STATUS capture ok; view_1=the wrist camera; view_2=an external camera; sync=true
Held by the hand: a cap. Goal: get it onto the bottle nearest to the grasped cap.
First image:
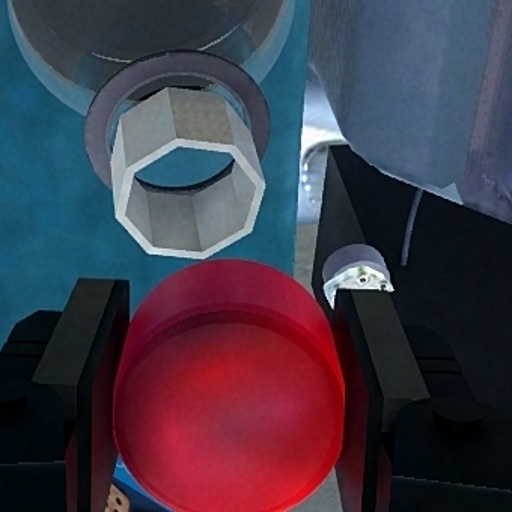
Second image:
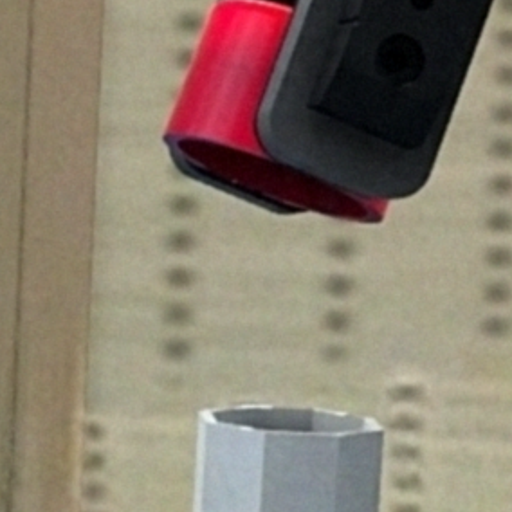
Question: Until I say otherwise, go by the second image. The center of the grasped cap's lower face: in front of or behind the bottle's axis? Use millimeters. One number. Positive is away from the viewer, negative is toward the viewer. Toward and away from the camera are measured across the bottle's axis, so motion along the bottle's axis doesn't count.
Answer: -3.7

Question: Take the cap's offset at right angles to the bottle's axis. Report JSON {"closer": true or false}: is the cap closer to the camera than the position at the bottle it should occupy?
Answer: {"closer": true}

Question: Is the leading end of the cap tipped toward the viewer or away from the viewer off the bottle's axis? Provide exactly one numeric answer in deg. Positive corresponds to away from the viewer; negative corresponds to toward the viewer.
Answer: -15

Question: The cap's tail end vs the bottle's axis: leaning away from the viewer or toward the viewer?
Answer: away
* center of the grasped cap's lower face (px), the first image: [229, 360]
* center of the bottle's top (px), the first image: [190, 201]
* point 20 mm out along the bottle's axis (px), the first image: [205, 281]
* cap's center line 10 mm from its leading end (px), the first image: [229, 390]
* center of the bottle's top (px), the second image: [291, 420]
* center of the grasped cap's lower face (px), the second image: [272, 178]
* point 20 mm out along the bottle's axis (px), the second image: [300, 265]
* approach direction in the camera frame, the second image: [-0.06, 0.99, 0.12]
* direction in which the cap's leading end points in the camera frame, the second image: [-0.35, 0.93, -0.12]
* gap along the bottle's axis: 31.2 mm
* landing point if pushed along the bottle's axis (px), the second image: [257, 422]
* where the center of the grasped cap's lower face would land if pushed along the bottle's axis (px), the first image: [203, 226]
